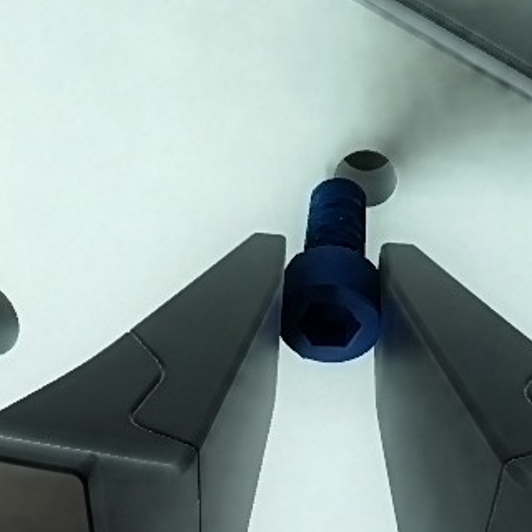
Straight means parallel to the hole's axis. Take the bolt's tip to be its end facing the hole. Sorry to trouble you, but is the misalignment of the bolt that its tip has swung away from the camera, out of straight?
No
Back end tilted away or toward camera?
away
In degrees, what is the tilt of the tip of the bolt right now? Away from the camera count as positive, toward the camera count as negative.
-8°
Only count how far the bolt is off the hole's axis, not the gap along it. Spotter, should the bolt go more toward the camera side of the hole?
Yes
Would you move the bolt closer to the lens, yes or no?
Yes
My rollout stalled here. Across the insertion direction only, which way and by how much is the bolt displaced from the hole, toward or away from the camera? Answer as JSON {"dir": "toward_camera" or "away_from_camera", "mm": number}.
{"dir": "away_from_camera", "mm": 2.1}
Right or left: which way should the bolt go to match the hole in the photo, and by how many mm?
Right, 3.8 mm
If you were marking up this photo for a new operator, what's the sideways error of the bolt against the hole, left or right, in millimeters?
Left, 3.8 mm
